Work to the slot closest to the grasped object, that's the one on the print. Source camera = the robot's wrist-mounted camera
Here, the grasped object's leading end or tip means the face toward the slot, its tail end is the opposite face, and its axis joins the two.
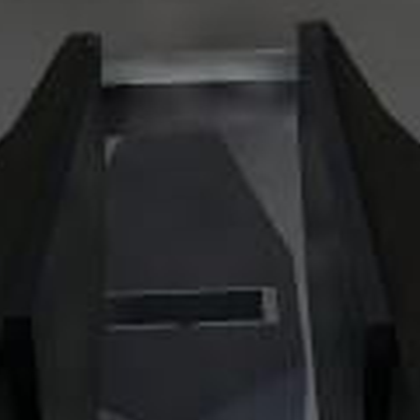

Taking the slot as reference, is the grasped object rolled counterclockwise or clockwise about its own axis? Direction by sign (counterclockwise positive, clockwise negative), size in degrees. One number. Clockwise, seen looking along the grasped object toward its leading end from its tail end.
-1

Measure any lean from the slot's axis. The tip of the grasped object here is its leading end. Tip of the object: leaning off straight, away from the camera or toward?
Away

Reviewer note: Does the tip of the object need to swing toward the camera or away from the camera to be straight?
The tip needs to swing 14° toward the camera.

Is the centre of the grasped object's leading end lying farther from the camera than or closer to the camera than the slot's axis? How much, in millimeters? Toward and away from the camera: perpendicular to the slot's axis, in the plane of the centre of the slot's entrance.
closer, 4.8 mm

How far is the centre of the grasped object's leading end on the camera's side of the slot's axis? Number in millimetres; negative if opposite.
4.8

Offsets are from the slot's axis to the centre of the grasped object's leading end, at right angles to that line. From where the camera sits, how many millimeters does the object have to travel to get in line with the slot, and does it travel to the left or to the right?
6.0 mm, to the left

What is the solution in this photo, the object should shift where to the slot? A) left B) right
A

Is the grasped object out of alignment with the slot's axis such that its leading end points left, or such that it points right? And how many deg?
right, 1°

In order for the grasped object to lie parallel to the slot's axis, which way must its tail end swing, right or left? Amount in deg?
right, 1°
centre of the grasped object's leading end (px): [206, 118]
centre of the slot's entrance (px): [170, 308]
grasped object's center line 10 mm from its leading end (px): [205, 72]
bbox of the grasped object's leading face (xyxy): [105, 100, 306, 137]
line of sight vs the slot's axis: 47°
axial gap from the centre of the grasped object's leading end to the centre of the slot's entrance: 41.0 mm
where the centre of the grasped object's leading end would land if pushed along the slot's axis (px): [207, 329]
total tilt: 14°
